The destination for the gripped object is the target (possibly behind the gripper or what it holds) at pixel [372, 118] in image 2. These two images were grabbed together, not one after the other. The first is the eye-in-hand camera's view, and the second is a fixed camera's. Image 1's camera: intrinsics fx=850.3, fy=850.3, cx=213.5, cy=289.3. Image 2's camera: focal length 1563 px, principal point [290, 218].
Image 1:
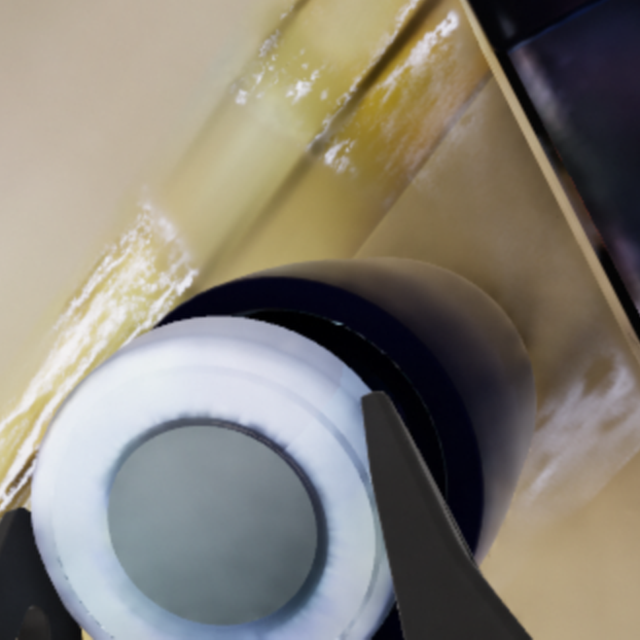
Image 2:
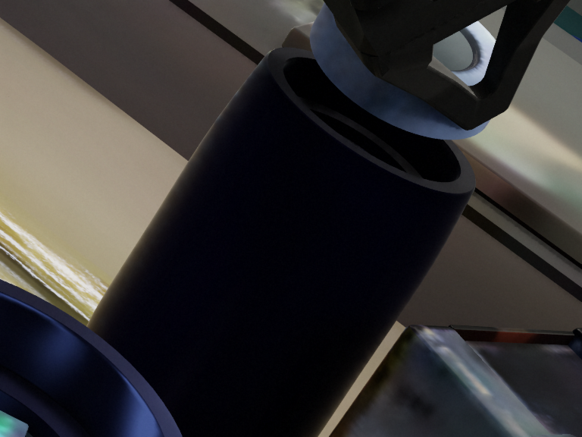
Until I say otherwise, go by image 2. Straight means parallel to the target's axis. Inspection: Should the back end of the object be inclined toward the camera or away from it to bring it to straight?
The back end should be inclined 14.0° away from the camera.
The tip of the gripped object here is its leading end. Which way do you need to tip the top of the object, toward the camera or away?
away
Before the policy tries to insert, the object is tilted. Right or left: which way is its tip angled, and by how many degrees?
Right, 2.9 degrees
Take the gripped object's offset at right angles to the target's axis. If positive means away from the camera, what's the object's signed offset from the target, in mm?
+3 mm
